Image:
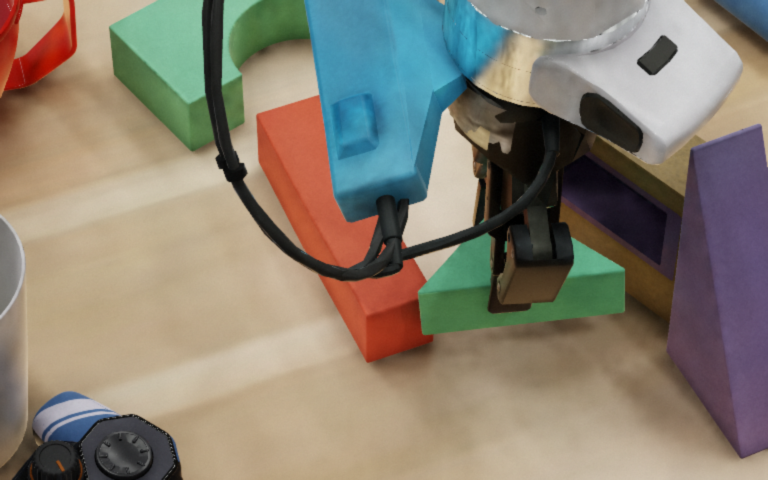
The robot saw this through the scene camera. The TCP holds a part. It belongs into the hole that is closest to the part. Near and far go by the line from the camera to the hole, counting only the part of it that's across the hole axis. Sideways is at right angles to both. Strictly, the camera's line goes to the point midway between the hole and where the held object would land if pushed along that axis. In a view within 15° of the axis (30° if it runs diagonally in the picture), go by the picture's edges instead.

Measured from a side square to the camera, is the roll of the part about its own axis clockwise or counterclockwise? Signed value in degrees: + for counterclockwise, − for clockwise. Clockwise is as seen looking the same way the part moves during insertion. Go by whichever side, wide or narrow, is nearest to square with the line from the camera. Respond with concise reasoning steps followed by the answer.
Across its leading end, its midline runs from (504, 217) to (626, 289)
Square to the camera, that would run from (508, 203) to (621, 302)
So it's rolled about 23° counterclockwise
Answer: 23
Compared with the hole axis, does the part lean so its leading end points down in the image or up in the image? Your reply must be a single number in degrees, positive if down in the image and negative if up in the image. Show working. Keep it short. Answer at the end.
Leading end at (564, 253)
50 mm back along its center line: (504, 322)
If it were straight, that would be at (495, 308)
The difference has a component of 16.0 px down in the image
At about 2.06 px/mm, that's 16.0 / 2.06 = 7.8 mm
Its tail end leans asin(7.8 / 50) = 9° that way, so its leading end points up in the image
Answer: -9
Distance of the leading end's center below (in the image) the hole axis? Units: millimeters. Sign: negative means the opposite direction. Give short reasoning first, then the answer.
Leading end at (564, 253), hole at (605, 198)
Gap along the axis ≈ 35.9 mm
Pushed straight in, it lands at (613, 214)
Its miss has a component of 17.0 px down in the image
Scale that way ≈ 2.0 px/mm
Offset = 17.0 / 2.0 = 8.5 mm
Answer: 8.5
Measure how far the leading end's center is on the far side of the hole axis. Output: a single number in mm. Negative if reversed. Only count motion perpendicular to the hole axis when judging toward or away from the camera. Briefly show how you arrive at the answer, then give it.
Leading end at (564, 253), hole at (605, 198)
Gap along the axis ≈ 35.9 mm
Pushed straight in, it lands at (613, 214)
Its miss has a component of 4.2 px farther from the camera
Scale that way ≈ 1.06 px/mm
Offset = 4.2 / 1.06 = 4.0 mm
Answer: 4.0
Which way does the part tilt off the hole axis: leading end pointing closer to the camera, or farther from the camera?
closer
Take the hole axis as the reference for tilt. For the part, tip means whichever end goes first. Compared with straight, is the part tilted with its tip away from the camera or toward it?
It's tilted with its tip toward the camera.
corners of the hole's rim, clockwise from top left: (551, 130), (667, 212), (660, 266), (546, 184)
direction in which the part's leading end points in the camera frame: [0.62, -0.67, 0.41]
